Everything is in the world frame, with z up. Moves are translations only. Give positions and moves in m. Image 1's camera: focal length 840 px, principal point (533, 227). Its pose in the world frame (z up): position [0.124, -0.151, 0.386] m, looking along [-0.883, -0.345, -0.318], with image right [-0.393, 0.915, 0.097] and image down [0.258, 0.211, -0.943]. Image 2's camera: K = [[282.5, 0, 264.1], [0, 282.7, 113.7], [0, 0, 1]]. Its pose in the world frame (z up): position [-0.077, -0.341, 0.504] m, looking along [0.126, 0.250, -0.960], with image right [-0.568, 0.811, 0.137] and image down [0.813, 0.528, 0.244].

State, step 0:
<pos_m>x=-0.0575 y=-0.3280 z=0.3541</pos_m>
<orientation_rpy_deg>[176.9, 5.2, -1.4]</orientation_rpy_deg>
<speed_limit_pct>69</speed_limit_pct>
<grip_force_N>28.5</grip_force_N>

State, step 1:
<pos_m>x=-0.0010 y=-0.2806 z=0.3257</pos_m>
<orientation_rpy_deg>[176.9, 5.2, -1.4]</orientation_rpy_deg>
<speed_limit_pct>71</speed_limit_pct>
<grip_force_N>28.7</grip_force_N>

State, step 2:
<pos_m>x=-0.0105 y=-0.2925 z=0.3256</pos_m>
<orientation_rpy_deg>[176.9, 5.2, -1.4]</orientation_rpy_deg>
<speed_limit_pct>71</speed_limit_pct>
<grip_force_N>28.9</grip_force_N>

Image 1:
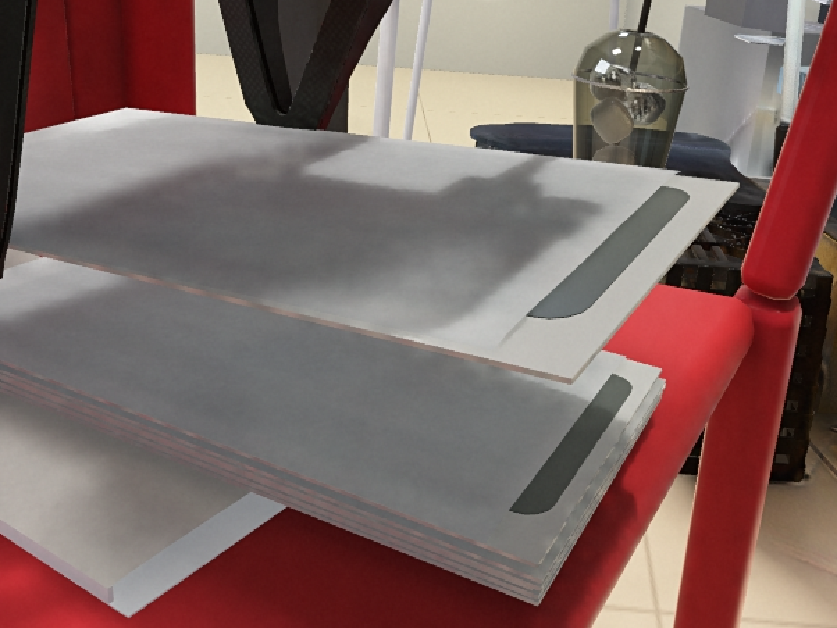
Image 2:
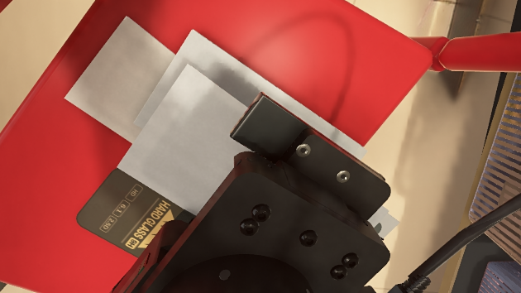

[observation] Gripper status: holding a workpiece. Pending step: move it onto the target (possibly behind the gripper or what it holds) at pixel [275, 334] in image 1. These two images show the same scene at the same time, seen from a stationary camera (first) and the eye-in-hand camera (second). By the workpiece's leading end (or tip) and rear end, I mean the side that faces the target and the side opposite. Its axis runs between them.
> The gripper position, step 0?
x=-0.0575 y=-0.3280 z=0.3541
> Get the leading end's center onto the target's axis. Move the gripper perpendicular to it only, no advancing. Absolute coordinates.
x=-0.0320 y=-0.3068 z=0.3256
